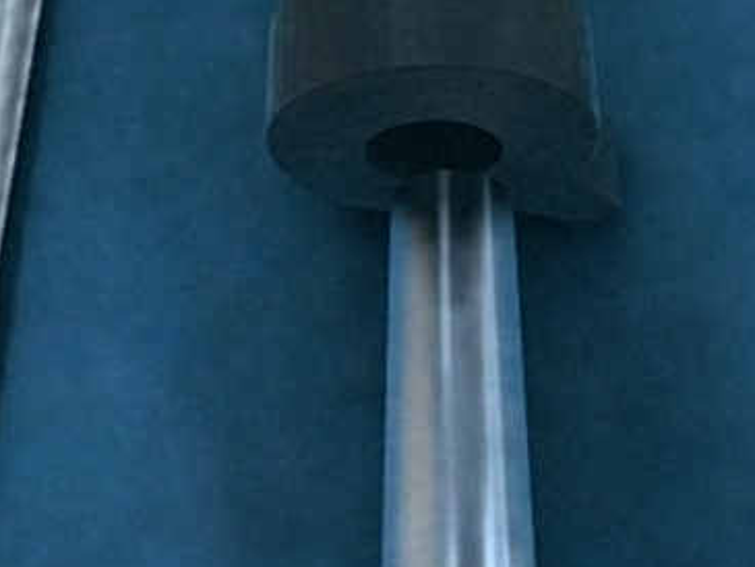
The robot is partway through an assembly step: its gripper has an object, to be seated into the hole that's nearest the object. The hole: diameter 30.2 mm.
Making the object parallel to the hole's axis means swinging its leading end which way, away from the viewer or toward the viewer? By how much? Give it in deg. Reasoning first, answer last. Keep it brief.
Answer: If it were straight, the object would be seen about 68° from end-on
It's seen about 55° from end-on
Its tail end leans 68 - 55 = 13° toward the viewer, so its leading end points away from the viewer
Answer: 13° toward

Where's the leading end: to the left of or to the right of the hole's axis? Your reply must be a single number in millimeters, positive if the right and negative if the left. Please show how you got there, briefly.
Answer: Leading end at (451, 205), hole at (434, 152)
Gap along the axis ≈ 5.7 mm
Pushed straight in, it lands at (451, 182)
Its miss has a component of 16.5 px to the right
Scale that way ≈ 4.45 px/mm
Offset = 16.5 / 4.45 = 3.7 mm
Answer: 3.7

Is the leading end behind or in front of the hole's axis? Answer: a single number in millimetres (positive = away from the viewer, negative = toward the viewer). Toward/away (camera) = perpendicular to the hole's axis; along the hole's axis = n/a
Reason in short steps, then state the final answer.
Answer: Leading end at (451, 205), hole at (434, 152)
Gap along the axis ≈ 5.7 mm
Pushed straight in, it lands at (451, 182)
Its miss has a component of 29.8 px away from the viewer
Scale that way ≈ 1.85 px/mm
Offset = 29.8 / 1.85 = 16.1 mm
Answer: 16.1

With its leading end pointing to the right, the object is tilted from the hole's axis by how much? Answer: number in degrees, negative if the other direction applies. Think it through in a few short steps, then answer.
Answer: Leading end at (451, 205)
50 mm back along its center line: (455, 407)
If it were straight, that would be at (458, 422)
The difference has a component of 2.8 px to the left
At about 4.82 px/mm, that's 2.8 / 4.82 = 0.6 mm
Its tail end leans asin(0.6 / 50) = 1° that way, so its leading end points to the right
Answer: 1

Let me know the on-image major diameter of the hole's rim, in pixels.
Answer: 139

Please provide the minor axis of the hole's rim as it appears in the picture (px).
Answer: 60

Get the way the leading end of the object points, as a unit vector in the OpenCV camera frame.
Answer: [-0.02, -0.84, 0.54]
